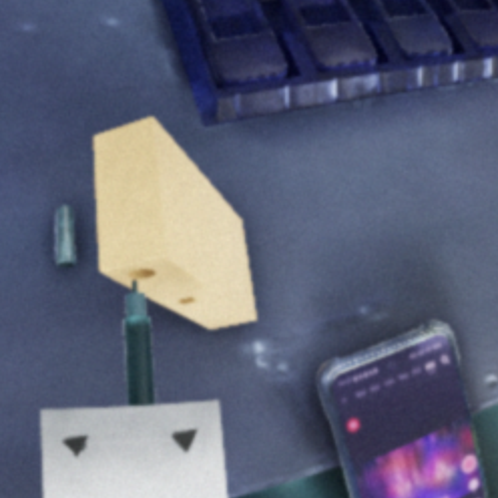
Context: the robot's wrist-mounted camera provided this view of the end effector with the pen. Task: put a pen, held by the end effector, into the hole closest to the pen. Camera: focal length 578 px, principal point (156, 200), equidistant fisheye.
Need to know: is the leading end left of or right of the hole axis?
Left
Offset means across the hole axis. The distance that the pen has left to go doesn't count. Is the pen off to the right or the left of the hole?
It's off to the left.
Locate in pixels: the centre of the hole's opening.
(141, 274)
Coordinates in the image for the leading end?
(134, 279)
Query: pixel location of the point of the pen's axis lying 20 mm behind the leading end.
(137, 336)
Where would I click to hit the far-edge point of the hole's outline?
(141, 278)
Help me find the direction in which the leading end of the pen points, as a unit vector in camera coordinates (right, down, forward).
[-0.07, -0.90, 0.42]
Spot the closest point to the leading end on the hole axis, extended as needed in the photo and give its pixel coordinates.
(142, 281)
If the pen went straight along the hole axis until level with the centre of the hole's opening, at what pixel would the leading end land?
(133, 271)
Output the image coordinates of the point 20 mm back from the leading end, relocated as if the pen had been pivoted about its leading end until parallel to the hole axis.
(138, 336)
